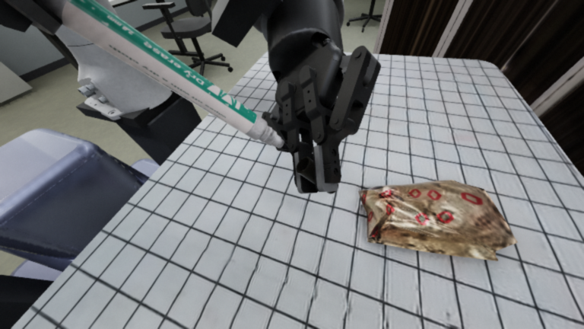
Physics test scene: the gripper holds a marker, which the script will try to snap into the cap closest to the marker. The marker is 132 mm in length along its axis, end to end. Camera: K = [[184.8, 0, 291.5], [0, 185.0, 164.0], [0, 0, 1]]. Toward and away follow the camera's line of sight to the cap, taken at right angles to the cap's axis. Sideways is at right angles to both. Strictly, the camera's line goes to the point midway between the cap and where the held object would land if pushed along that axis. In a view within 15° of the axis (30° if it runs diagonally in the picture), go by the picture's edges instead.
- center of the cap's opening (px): (302, 164)
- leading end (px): (288, 149)
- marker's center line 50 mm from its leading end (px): (232, 112)
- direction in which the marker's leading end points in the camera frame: [0.71, 0.42, 0.56]
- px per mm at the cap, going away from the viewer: 0.7
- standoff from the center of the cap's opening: 18 mm
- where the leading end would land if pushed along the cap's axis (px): (303, 161)
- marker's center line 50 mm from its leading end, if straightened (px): (235, 107)
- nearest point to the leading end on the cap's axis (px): (287, 152)
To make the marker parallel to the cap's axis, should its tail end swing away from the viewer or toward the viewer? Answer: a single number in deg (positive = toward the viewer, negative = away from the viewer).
-4
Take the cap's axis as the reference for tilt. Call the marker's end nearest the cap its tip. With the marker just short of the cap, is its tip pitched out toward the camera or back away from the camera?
Back away from the camera
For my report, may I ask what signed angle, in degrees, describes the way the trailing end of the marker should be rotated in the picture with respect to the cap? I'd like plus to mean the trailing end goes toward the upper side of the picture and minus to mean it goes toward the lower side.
+5°
